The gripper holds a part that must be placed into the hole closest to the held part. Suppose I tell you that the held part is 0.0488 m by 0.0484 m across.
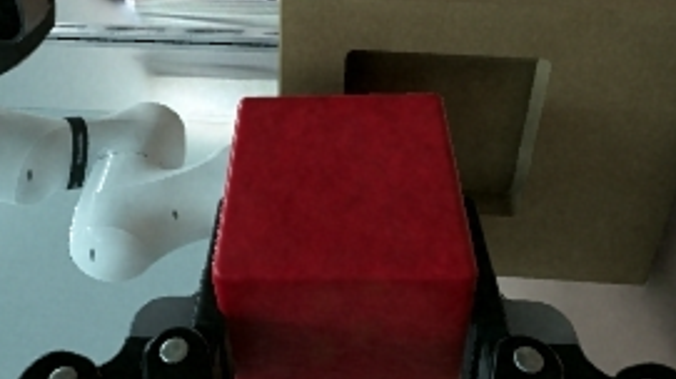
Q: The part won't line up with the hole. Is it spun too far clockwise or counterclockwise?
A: It's spun 4° too far counterclockwise.
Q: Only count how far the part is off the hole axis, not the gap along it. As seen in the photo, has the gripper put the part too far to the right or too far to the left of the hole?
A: It has put it too far to the left.
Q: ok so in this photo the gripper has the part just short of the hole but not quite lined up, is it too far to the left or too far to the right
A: too far to the left
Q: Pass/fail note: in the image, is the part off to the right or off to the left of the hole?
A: Off to the left
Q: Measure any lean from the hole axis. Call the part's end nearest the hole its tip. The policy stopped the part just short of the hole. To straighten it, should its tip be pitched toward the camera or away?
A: Its tip should be pitched away from the camera.
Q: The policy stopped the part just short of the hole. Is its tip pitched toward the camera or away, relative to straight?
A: Its tip is pitched toward the camera.
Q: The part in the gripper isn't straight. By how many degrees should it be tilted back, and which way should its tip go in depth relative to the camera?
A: 9°, tip away from the camera
